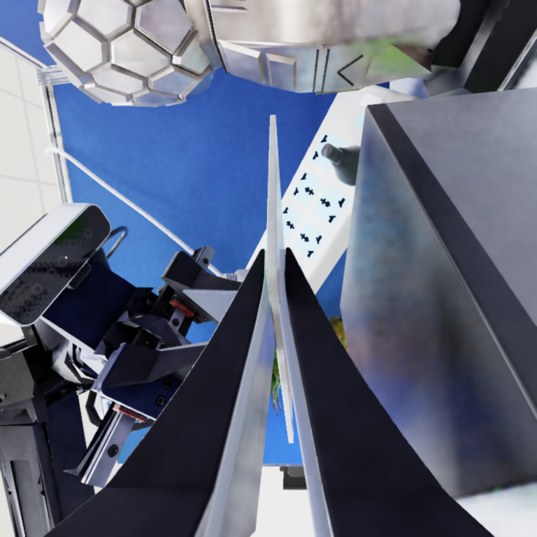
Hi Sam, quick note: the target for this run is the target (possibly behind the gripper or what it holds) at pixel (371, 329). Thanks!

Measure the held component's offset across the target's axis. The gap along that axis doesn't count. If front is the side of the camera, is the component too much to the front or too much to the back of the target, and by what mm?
Too much to the front, 8.0 mm.

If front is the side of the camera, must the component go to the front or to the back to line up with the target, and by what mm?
To the back, 8.0 mm.

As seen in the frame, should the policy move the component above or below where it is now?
Below

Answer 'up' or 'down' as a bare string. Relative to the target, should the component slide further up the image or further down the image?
down
